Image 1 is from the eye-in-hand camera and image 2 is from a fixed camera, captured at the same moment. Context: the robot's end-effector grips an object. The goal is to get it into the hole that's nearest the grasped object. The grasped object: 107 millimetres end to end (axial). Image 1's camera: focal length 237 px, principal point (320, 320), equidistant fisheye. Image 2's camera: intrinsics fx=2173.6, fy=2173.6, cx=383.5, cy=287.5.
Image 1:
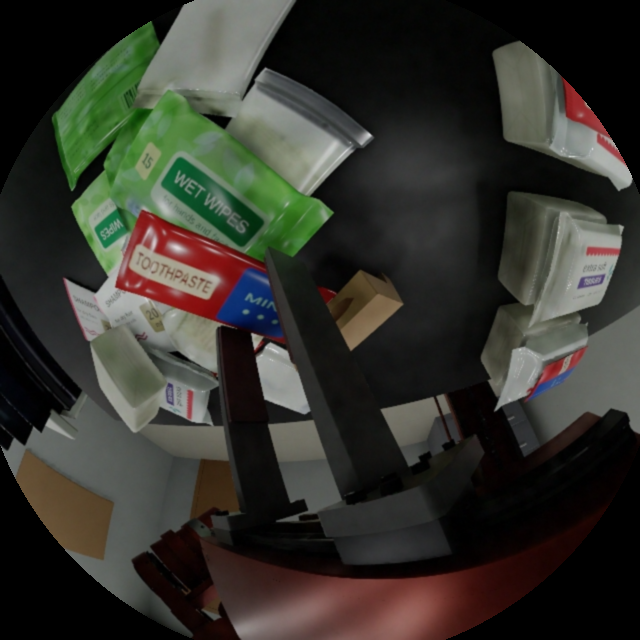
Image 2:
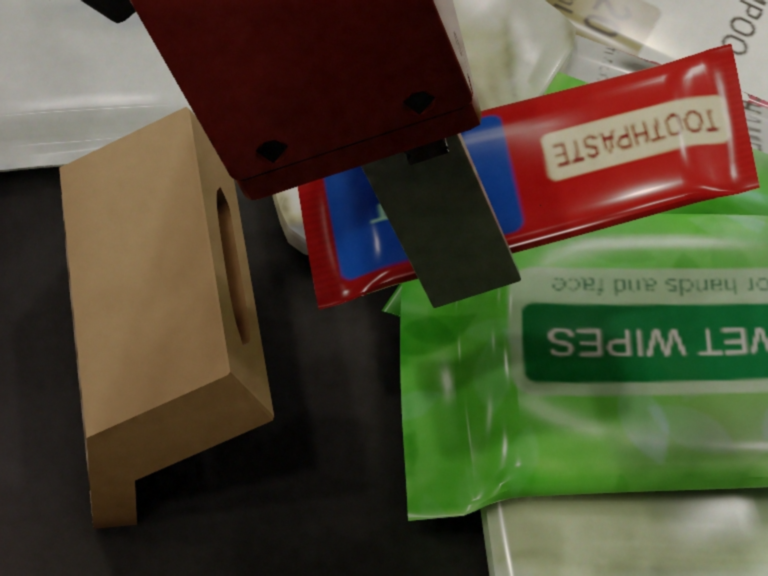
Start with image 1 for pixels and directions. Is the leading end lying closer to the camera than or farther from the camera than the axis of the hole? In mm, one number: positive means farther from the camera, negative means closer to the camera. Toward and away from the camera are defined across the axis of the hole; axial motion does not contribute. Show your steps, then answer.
Image 1: leading end at (310, 321), hole at (326, 323)
Image 2: leading end at (303, 231), hole at (232, 264)
Let g be the gap along the axis, d the offset away from image 1's camera, and s the offset downward in image 1
s ≈ 0.2 mm
In image 1 it looks 9.6 mm out along the axis: 0.67 g + 0.75 d = 9.6
In image 2 it looks 18.1 mm out along the axis: 0.95 g + 0.3 d - 0.01 s = 18.1
Solving: g = 20.9 mm, d = -5.9 mm
Answer: -5.9

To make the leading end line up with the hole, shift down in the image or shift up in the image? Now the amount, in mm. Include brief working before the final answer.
Leading end at (310, 321), hole at (326, 323)
Gap along the axis ≈ 20.7 mm
Pushed straight in, it lands at (333, 324)
Its miss has a component of 0.3 px down in the image
Scale that way ≈ 1.54 px/mm
Offset = 0.3 / 1.54 = 0.2 mm
Answer: Up, 0.2 mm

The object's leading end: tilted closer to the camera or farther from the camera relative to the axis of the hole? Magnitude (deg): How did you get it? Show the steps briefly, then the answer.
If it were straight, the object would be seen about 46° from end-on
It's seen about 56° from end-on
Its tail end leans 56 - 46 = 10° farther from the camera, so its leading end points closer to the camera
Answer: Closer, 10°
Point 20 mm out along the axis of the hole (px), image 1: (304, 319)
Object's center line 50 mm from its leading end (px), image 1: (228, 292)
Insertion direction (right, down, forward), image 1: [0.68, 0.10, 0.73]
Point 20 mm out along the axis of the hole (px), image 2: (307, 230)
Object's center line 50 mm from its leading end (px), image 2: (514, 173)
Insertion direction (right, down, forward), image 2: [-0.89, 0.40, 0.24]
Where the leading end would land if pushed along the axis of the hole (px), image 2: (225, 267)
